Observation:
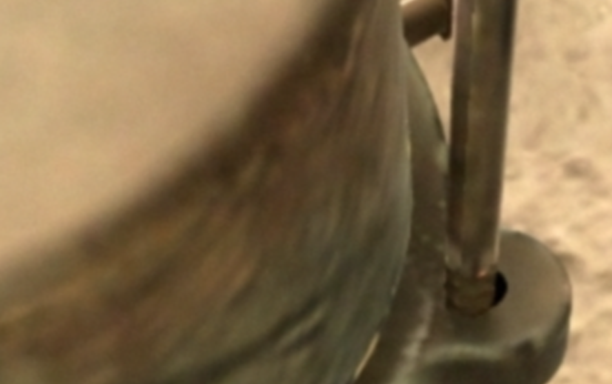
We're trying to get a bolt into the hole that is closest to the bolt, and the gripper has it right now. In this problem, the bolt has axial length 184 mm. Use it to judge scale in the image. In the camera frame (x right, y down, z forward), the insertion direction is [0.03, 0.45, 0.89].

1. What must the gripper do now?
Shift the bolt 1.2 mm right and 2.1 mm farther from the camera. Then push it straight in.
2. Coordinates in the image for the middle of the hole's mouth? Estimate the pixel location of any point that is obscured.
[480, 287]
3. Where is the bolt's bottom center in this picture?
[468, 301]
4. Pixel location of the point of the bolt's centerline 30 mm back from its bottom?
[481, 93]
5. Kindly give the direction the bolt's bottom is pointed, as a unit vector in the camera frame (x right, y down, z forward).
[-0.01, 0.47, 0.88]
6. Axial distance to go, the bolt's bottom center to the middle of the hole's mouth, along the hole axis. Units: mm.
0.4 mm
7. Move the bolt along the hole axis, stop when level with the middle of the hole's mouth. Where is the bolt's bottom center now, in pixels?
[468, 303]
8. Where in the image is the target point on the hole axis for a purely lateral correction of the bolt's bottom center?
[480, 285]
